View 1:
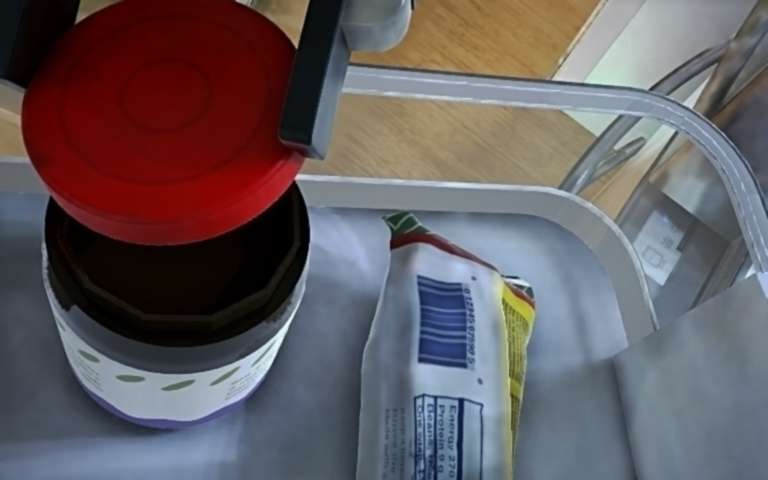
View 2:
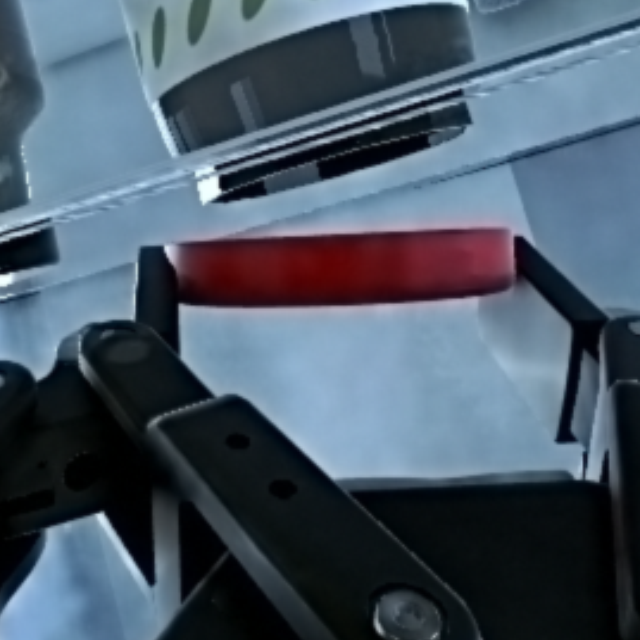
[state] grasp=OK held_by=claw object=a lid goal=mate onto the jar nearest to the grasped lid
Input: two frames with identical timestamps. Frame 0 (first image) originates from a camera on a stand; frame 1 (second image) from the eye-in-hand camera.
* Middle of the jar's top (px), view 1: (183, 210)
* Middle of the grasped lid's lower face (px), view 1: (176, 123)
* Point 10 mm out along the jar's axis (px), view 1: (184, 190)
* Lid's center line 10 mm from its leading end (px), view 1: (167, 97)
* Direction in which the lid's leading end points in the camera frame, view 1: [-0.03, 0.45, 0.89]
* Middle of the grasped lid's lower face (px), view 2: (333, 235)
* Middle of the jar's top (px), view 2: (336, 168)
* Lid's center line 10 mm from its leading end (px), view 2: (336, 288)
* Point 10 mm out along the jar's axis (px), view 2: (349, 215)
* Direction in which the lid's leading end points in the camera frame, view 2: [-0.05, -1.00, 0.08]
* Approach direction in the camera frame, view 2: [-0.25, -0.96, 0.11]
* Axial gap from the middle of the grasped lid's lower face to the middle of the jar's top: 13.1 mm
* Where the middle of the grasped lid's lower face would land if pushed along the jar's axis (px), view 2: (314, 168)
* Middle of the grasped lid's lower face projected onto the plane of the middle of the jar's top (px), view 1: (176, 153)

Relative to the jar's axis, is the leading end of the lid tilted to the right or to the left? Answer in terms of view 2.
Right

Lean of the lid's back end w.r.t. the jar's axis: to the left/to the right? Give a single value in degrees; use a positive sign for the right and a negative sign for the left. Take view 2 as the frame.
-12

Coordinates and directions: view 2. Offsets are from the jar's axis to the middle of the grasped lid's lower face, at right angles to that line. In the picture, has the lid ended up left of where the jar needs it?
Yes

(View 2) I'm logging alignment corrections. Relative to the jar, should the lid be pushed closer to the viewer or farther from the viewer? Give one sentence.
It should be pushed farther from the viewer.

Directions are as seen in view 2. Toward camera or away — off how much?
15.6 mm toward the camera.

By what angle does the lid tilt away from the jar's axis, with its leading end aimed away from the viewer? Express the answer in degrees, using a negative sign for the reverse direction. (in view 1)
-2

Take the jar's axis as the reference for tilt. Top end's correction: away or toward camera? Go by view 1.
toward
